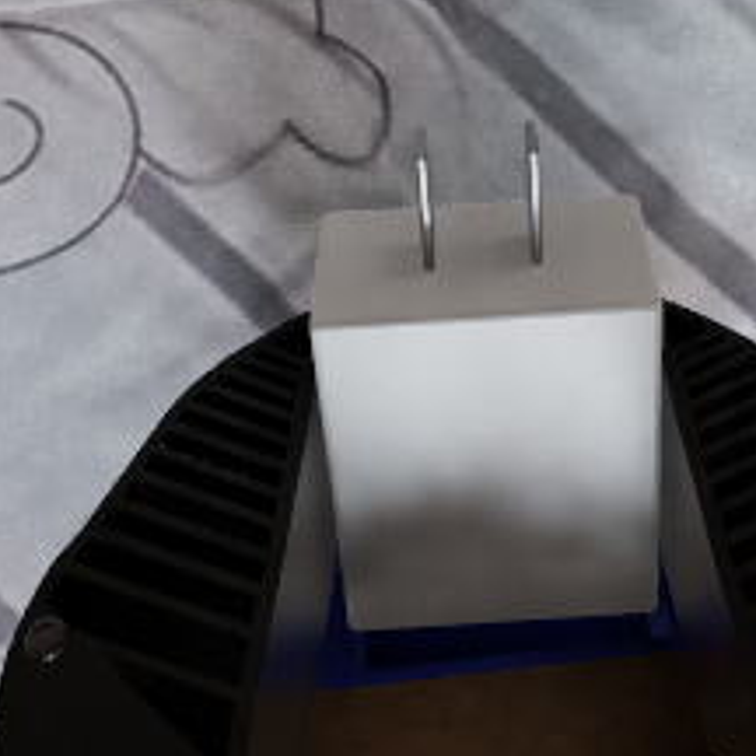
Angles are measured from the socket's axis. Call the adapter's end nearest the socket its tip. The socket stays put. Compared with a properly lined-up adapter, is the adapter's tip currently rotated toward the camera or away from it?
The tip is rotated 9° away from the camera.
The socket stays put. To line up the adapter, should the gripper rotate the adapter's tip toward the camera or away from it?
Rotate the tip 9° toward the camera.
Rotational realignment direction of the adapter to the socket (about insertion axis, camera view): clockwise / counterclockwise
counterclockwise
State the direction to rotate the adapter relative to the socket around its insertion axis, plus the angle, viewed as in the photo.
counterclockwise, 3°
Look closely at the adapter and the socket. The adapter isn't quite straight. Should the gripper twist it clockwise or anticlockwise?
anticlockwise
